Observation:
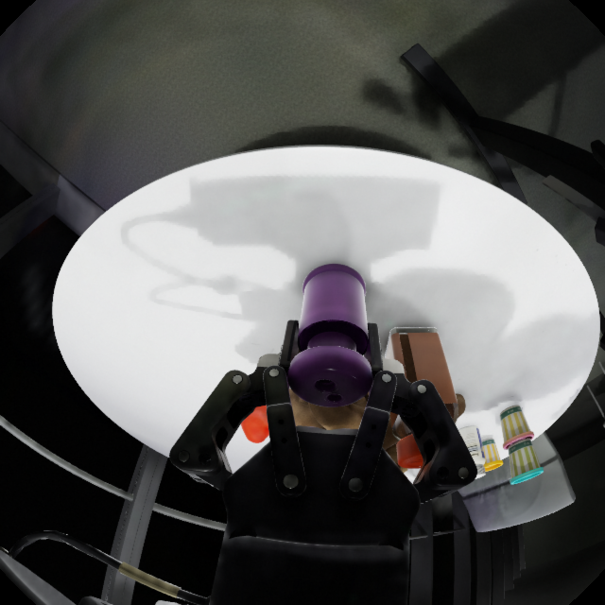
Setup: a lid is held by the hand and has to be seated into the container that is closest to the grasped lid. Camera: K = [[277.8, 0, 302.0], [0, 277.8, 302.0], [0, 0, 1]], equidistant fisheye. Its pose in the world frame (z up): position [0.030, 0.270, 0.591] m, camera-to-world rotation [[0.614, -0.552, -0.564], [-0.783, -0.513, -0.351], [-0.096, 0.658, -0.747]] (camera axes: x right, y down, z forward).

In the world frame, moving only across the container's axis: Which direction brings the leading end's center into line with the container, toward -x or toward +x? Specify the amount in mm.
2 mm +x
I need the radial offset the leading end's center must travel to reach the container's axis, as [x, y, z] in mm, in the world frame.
[1.8, 0.8, 0.0]
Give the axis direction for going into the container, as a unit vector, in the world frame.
[0.00, 0.00, -1.00]
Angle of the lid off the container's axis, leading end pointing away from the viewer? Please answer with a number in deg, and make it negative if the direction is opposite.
+2
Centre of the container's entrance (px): (333, 345)
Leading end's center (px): (331, 348)
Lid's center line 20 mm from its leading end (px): (330, 375)
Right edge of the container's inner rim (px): (366, 345)
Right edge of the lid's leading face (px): (356, 349)
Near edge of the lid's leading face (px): (332, 331)
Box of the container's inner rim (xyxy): [300, 321, 366, 364]
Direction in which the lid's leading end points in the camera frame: [0.12, -0.63, 0.77]
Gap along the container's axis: 1 mm
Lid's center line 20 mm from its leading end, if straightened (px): (330, 376)
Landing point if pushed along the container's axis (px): (332, 347)
